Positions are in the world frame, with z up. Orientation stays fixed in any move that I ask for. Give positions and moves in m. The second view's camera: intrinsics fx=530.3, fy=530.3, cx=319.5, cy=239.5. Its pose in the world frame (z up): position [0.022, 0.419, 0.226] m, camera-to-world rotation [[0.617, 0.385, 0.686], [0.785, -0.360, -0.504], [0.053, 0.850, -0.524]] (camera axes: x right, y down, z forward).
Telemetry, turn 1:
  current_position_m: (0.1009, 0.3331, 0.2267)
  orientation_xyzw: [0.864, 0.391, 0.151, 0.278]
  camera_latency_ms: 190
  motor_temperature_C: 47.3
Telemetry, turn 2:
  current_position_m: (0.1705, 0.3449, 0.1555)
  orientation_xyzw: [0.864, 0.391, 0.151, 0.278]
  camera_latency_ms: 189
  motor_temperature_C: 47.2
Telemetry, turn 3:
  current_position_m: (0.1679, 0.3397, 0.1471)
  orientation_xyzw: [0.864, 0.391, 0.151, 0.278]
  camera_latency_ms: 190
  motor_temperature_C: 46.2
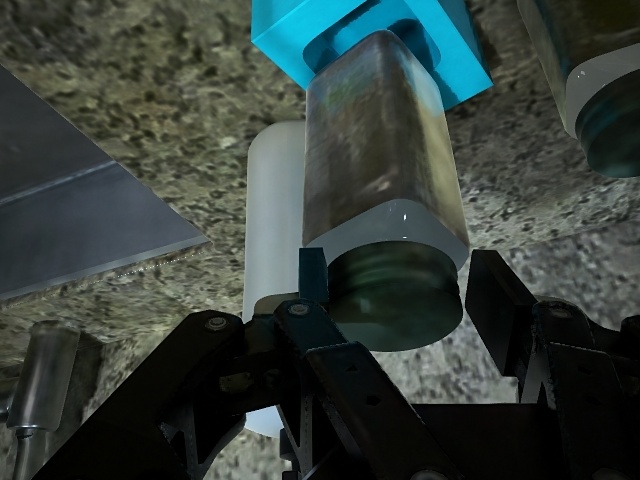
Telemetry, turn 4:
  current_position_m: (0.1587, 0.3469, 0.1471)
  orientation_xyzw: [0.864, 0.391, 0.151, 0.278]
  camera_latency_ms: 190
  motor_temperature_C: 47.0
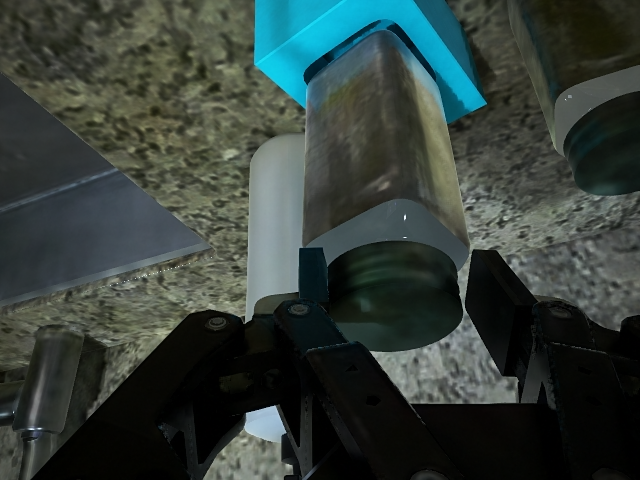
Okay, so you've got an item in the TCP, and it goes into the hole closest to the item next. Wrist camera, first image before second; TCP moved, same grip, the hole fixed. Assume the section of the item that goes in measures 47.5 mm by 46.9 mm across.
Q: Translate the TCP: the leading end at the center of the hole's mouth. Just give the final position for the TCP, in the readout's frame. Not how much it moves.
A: (0.1590, 0.3463, 0.1412)
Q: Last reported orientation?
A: [0.864, 0.391, 0.151, 0.278]
